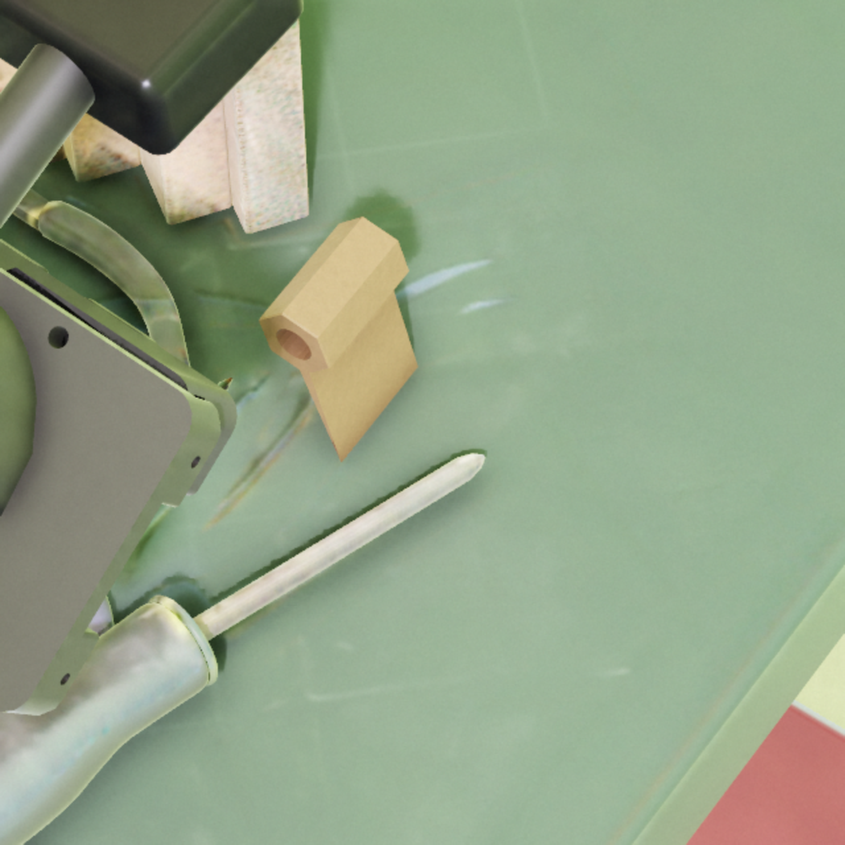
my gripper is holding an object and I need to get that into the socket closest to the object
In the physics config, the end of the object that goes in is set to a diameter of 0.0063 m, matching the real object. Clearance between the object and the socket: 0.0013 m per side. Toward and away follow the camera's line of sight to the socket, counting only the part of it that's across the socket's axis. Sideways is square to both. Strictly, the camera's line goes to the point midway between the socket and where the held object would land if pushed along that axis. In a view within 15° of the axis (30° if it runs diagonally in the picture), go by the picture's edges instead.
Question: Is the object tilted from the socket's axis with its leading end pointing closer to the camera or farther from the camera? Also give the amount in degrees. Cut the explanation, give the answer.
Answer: Farther, 1 degree
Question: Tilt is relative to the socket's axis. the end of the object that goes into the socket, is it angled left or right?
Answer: right
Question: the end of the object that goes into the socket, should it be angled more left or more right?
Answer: left
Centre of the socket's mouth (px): (293, 344)
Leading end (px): (231, 378)
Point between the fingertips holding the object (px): (131, 478)
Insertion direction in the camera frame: [0.55, -0.69, 0.47]
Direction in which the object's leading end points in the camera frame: [0.62, -0.61, 0.49]
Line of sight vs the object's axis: 62 degrees
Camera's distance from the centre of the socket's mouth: 72.5 cm
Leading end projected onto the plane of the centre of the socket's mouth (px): (274, 327)
